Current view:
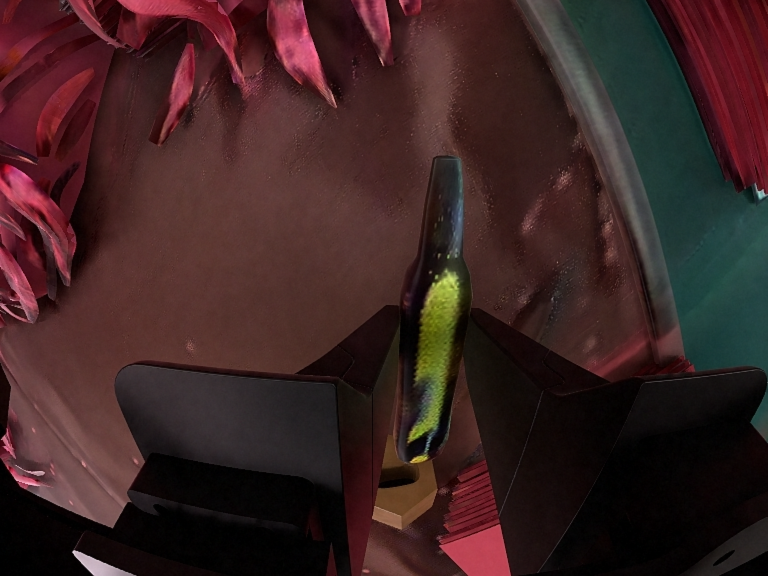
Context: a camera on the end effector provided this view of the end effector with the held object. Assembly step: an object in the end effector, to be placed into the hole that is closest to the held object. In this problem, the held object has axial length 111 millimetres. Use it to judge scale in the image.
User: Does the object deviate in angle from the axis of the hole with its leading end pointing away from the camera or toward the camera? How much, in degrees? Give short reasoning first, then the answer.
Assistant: If it were straight, the object would be seen about 19° from end-on
It's seen about 33° from end-on
Its back end leans 33 - 19 = 14° away from the camera, so its leading end points toward the camera
Answer: toward, 14°
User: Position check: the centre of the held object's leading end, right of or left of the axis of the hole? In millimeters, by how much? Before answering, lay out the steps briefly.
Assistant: Leading end at [417, 458], hole at [394, 473]
Gap along the axis ≈ 16.4 mm
Pushed straight in, it lands at [416, 470]
Its miss has a component of 21.5 px right
Scale that way ≈ 2.38 px/mm
Offset = 21.5 / 2.38 = 9.0 mm
Answer: right, 9.0 mm
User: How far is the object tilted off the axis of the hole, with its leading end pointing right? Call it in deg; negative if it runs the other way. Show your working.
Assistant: Leading end at [417, 458]
50 mm back along its center line: [429, 366]
If it were straight, that would be at [423, 399]
The difference has a component of 6.5 px right
At about 3.5 px/mm, that's 6.5 / 3.5 = 1.9 mm
Its back end leans asin(1.9 / 50) = 2° that way, so its leading end points left
Answer: -2
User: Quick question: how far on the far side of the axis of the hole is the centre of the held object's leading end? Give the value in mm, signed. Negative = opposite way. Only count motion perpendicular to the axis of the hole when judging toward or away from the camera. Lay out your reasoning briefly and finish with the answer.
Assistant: Leading end at [417, 458], hole at [394, 473]
Gap along the axis ≈ 16.4 mm
Pushed straight in, it lands at [416, 470]
Its miss has a component of 4.0 px away from the camera
Scale that way ≈ 2.2 px/mm
Offset = 4.0 / 2.2 = 1.8 mm
Answer: 1.8
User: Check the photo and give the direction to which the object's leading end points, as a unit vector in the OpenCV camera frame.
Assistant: [-0.01, 0.84, 0.54]
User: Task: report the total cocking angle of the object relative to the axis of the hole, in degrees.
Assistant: 14°
